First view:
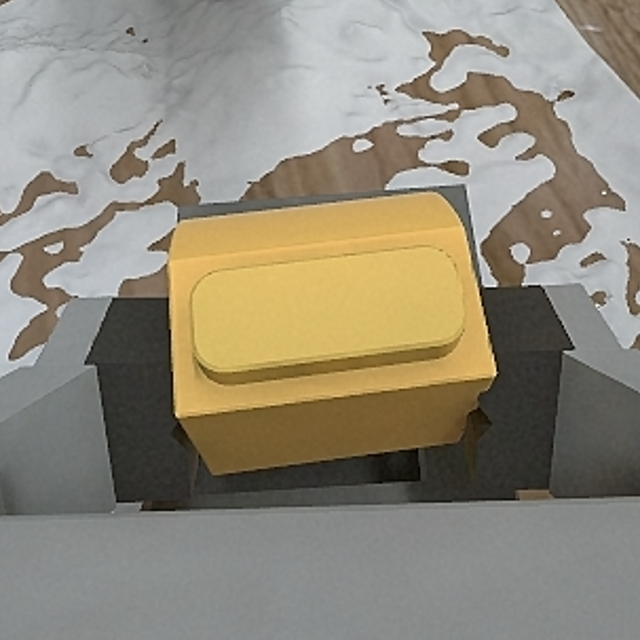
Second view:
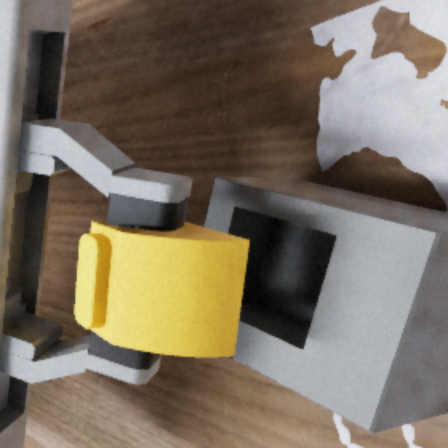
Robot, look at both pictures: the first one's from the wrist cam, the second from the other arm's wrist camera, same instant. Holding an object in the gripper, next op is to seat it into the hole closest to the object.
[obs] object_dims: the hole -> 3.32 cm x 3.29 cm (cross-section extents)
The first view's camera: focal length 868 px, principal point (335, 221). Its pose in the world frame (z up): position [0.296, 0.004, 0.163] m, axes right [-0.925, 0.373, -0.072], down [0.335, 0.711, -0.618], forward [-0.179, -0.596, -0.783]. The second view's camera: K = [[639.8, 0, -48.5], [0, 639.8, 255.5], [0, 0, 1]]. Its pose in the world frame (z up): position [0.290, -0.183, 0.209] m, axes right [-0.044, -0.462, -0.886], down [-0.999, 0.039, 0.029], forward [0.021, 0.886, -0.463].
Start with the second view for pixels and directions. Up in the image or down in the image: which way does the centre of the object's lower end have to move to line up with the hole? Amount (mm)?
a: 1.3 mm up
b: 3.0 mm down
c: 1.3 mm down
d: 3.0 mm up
a

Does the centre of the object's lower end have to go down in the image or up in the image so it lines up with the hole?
up

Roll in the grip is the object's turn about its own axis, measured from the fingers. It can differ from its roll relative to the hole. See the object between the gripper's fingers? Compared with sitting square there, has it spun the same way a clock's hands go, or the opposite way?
It has spun the opposite way to a clock's hands, by 6°.

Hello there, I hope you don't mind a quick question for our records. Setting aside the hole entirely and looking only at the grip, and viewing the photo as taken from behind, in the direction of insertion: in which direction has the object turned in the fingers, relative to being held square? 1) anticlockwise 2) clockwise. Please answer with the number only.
1

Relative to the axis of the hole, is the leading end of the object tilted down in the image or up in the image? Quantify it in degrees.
down, 1°

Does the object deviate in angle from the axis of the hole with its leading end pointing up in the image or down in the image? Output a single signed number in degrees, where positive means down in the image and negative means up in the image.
+1

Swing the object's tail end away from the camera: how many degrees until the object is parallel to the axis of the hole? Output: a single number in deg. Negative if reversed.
-12

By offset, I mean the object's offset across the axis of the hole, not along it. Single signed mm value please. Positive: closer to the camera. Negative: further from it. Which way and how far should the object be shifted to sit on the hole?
5.3

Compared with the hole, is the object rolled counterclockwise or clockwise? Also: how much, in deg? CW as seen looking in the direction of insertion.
counterclockwise, 5°

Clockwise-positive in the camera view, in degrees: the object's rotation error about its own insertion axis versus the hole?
-5°
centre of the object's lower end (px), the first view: (321, 341)
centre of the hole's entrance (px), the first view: (310, 385)
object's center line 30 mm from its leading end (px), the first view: (318, 246)
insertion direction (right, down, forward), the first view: [0.07, 0.62, 0.78]
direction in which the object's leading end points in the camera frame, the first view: [0.00, 0.46, 0.89]
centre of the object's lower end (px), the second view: (204, 283)
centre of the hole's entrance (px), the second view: (267, 274)
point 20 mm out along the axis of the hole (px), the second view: (219, 277)
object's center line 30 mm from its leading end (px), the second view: (110, 288)
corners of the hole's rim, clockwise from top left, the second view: (234, 205), (337, 235), (303, 350), (209, 306)
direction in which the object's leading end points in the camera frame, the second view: [0.96, -0.03, 0.27]
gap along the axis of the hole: 20.3 mm
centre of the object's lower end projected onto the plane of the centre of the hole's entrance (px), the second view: (251, 280)
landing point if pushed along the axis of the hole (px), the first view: (332, 409)

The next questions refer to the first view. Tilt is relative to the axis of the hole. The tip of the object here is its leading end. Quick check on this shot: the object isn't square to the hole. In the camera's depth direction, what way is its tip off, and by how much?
Away from the camera, 12°

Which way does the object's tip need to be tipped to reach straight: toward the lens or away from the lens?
Toward the lens, by 12°.
